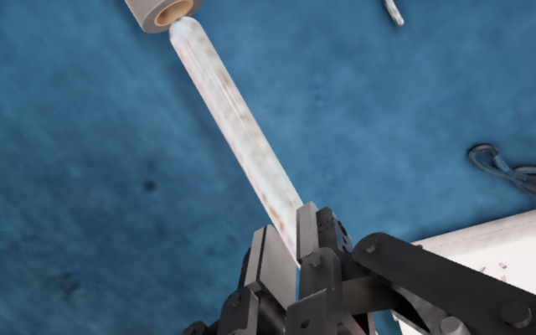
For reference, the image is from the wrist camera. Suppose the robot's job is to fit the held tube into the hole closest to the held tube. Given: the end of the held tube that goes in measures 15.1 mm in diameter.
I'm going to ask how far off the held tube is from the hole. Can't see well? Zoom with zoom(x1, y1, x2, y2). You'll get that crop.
zoom(90, 0, 270, 180)
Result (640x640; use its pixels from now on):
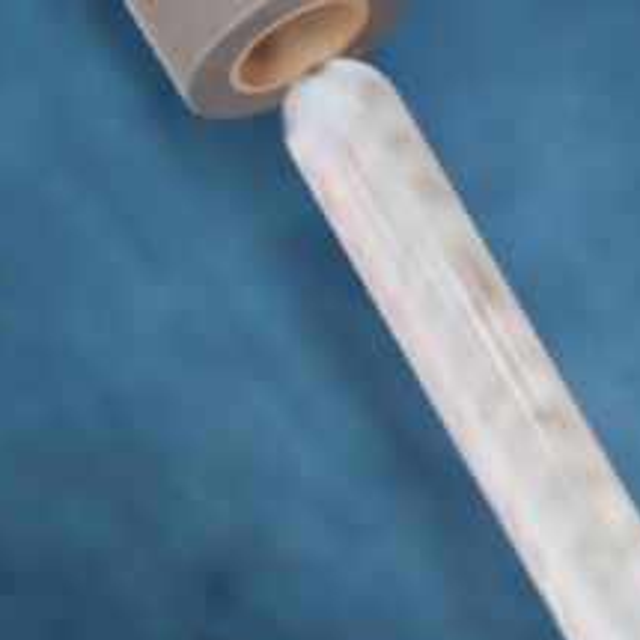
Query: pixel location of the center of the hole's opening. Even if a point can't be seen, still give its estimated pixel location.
[299, 45]
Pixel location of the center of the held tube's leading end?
[314, 71]
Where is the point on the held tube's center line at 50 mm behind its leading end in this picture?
[512, 419]
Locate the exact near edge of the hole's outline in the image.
[285, 21]
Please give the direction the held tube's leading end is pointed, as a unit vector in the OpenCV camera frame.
[-0.49, -0.87, 0.06]
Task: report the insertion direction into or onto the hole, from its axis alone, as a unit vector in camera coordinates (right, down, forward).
[-0.52, -0.86, -0.02]
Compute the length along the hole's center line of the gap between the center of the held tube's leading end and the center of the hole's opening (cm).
0.48 cm
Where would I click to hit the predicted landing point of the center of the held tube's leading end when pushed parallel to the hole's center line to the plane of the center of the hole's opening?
[294, 38]
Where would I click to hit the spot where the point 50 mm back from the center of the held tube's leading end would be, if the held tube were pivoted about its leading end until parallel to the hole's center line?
[524, 417]
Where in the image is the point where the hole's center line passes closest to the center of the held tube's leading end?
[319, 78]
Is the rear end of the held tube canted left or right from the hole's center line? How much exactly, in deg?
Left, 1°
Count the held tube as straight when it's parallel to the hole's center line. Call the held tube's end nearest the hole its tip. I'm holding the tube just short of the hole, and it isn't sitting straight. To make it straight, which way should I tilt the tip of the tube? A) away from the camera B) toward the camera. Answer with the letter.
B
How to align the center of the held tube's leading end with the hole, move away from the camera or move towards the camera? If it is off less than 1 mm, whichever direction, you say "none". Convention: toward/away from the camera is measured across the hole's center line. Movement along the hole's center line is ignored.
Away
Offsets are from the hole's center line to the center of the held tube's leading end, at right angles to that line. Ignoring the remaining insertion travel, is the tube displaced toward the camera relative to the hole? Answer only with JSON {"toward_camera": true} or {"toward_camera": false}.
{"toward_camera": true}
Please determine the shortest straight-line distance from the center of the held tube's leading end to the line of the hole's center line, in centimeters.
0.28 cm
